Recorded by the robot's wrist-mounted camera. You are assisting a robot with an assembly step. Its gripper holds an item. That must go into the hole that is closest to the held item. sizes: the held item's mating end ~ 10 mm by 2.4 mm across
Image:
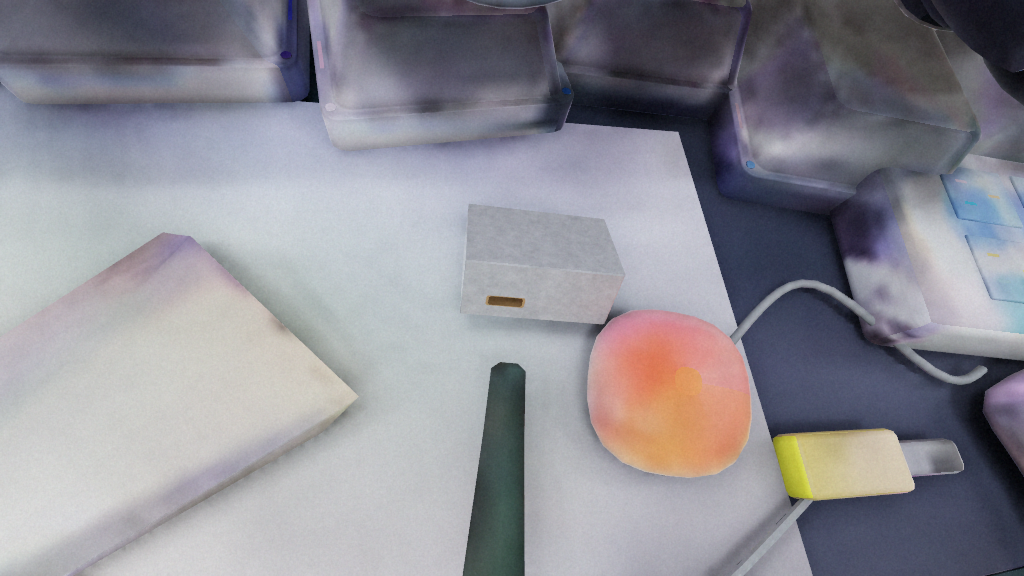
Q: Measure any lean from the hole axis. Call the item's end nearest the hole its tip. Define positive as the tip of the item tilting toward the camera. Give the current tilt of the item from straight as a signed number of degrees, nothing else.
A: -11
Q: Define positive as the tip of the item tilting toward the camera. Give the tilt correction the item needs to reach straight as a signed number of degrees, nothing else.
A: 11
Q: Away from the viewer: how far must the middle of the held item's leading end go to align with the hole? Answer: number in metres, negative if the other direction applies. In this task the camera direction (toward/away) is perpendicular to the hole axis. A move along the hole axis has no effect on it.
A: 0.0003
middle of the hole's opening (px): [505, 301]
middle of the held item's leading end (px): [508, 365]
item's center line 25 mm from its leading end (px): [503, 433]
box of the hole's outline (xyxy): [487, 295, 523, 307]
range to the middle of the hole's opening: 14.5 cm
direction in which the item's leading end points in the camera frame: [0.04, -0.51, 0.86]
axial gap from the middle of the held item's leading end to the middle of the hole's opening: 0.0274 m
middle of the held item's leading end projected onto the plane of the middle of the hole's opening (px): [505, 301]
